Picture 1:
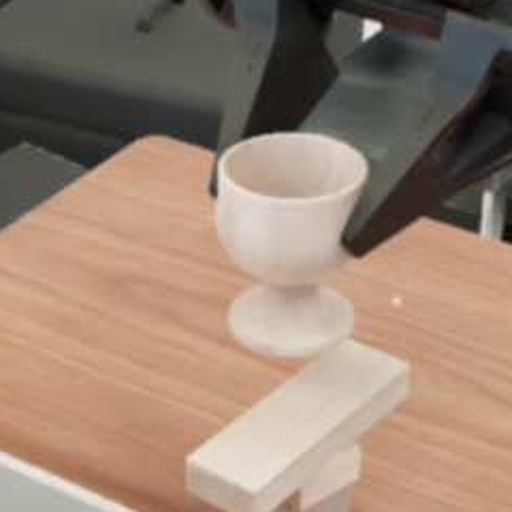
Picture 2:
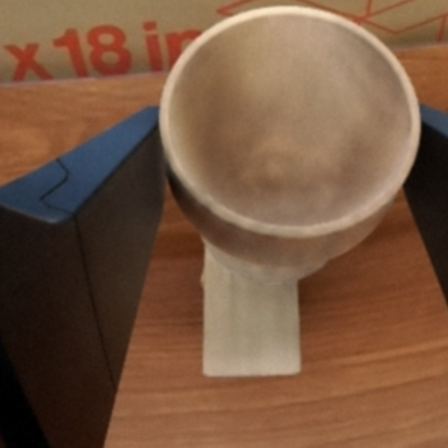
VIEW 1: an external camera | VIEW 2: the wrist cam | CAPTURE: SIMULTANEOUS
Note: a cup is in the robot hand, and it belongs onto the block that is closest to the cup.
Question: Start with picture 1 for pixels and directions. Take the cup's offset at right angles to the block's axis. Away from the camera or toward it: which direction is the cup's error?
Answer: Away from the camera.
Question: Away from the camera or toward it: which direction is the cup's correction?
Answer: Toward the camera.
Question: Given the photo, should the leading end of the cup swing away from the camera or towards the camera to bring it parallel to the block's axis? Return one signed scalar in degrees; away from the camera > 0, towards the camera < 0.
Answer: 1
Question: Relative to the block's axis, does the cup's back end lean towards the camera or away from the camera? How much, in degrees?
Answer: 1 degree away
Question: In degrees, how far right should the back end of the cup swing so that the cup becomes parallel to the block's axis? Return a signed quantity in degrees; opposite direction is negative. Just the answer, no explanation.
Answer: 0
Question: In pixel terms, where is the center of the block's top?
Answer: (301, 408)
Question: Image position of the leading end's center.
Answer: (291, 323)
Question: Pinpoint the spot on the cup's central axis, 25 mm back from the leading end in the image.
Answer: (292, 257)
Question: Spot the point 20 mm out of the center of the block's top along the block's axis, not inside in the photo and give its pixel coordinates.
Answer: (302, 360)
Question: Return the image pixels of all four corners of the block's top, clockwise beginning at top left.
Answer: (183, 457), (344, 334), (411, 363), (253, 492)
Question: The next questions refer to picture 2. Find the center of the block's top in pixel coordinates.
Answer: (250, 237)
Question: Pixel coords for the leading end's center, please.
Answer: (273, 209)
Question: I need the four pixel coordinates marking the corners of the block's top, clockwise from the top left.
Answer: (206, 116), (288, 115), (302, 373), (201, 375)
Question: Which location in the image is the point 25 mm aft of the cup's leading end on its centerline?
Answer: (279, 175)
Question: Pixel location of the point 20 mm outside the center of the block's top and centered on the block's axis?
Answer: (250, 218)
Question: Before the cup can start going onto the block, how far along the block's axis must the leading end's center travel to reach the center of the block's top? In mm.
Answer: 31.7 mm
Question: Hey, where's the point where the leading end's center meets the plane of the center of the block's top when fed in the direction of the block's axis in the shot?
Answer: (268, 240)
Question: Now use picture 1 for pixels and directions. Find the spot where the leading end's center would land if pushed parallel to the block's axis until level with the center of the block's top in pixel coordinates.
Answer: (290, 400)
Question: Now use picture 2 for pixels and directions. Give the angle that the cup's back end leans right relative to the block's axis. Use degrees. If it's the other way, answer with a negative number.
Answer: 1
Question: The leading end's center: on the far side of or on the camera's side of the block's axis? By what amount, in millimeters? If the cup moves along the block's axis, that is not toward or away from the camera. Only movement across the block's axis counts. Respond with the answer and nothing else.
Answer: 0.8 mm to the camera's side
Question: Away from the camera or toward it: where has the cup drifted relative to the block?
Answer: Toward it
